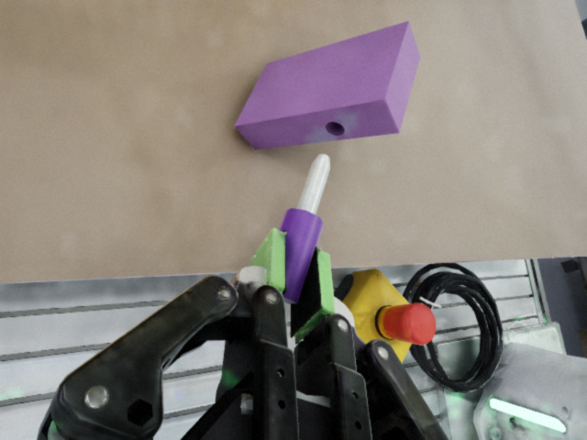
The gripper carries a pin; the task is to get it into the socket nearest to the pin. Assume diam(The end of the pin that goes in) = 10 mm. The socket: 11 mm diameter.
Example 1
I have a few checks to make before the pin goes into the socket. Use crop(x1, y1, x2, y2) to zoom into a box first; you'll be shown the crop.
crop(260, 90, 390, 220)
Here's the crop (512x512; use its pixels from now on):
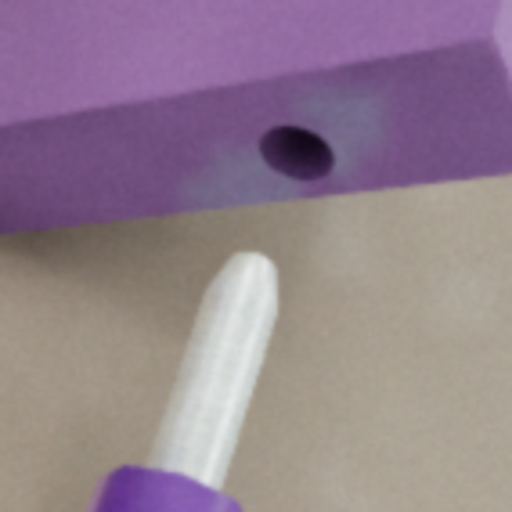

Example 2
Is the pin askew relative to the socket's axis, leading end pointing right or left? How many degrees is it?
Left, 2°

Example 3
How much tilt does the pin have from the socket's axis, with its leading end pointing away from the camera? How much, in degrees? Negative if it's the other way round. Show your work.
If it were straight, the pin would be seen about 55° from end-on
It's seen about 59° from end-on
Its rear end leans 59 - 55 = 4° away from the camera, so its leading end points towards the camera
So: -4
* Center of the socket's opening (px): [296, 153]
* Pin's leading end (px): [254, 263]
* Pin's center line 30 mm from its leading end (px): [190, 458]
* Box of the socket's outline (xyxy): [259, 126, 334, 180]
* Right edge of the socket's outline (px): [332, 167]
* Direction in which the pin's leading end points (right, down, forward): [0.30, -0.89, 0.34]
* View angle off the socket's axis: 51°
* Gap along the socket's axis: 21.4 mm
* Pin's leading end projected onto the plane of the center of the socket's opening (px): [298, 144]
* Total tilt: 4°
